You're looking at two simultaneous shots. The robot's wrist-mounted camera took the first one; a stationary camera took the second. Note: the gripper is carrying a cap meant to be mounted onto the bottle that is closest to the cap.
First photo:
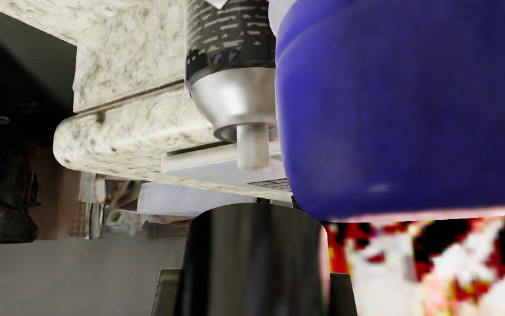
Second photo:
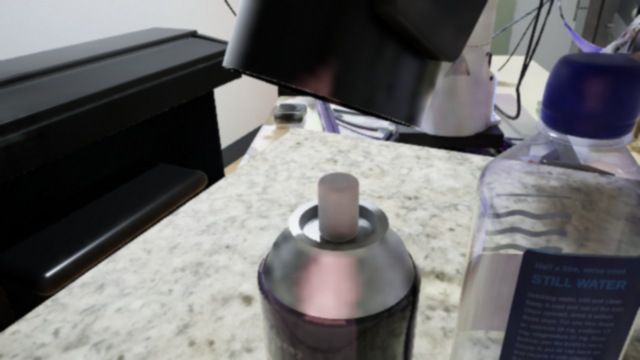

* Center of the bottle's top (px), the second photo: [338, 179]
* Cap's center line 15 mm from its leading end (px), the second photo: [340, 41]
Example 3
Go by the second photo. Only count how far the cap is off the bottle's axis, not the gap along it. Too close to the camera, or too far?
Too close.
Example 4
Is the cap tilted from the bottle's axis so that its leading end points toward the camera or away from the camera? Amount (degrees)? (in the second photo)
19° toward
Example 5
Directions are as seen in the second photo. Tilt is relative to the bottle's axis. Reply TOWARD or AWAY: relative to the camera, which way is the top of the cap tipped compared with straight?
AWAY
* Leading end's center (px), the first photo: [257, 237]
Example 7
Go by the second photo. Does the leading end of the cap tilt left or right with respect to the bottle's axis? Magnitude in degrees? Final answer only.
19° left
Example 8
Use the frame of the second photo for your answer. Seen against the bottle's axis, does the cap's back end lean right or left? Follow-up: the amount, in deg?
19° right
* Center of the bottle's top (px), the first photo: [253, 169]
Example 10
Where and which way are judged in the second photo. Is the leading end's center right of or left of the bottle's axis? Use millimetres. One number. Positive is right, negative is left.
-4.2
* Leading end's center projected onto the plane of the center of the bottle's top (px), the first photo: [254, 172]
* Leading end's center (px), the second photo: [322, 99]
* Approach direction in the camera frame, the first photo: [-0.03, -0.98, 0.21]
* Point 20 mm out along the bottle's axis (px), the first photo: [255, 224]
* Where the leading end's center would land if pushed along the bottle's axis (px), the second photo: [323, 185]
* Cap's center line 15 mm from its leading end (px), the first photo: [255, 277]
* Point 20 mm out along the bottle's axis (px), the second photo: [338, 112]
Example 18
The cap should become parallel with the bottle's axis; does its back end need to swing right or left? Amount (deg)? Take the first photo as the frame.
4° right
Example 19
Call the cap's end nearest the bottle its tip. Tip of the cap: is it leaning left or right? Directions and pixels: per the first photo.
Right.
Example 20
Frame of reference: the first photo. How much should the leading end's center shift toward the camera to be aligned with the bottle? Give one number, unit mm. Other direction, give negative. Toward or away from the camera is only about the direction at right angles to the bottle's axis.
+5.3
